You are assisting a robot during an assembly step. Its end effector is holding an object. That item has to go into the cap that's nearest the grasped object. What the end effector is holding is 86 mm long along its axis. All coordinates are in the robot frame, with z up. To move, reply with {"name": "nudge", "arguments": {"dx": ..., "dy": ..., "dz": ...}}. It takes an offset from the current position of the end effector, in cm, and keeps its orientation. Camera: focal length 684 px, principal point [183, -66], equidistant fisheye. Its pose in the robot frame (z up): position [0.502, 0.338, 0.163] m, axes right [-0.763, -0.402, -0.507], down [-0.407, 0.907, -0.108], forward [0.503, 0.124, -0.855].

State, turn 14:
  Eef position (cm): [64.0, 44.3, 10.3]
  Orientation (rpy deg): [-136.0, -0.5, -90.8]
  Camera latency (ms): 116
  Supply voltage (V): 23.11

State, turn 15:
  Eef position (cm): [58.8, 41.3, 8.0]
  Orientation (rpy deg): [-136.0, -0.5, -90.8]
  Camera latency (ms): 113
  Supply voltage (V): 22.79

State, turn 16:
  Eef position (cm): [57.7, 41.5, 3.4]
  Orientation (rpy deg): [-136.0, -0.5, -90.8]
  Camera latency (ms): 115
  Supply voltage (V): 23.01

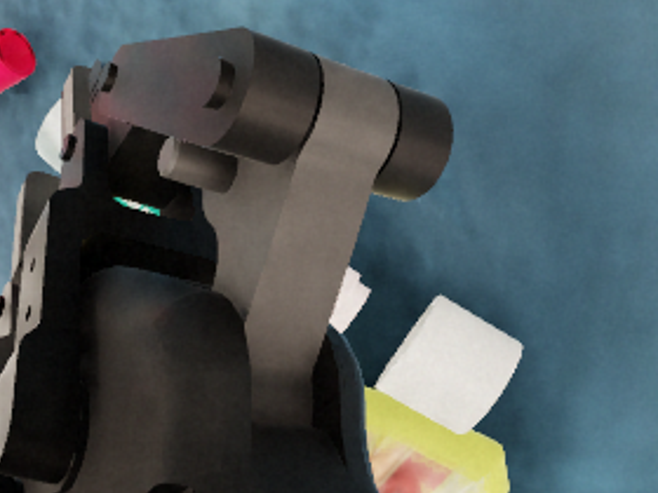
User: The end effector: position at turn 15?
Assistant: [58.8, 41.3, 8.0]

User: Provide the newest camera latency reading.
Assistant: 115 ms
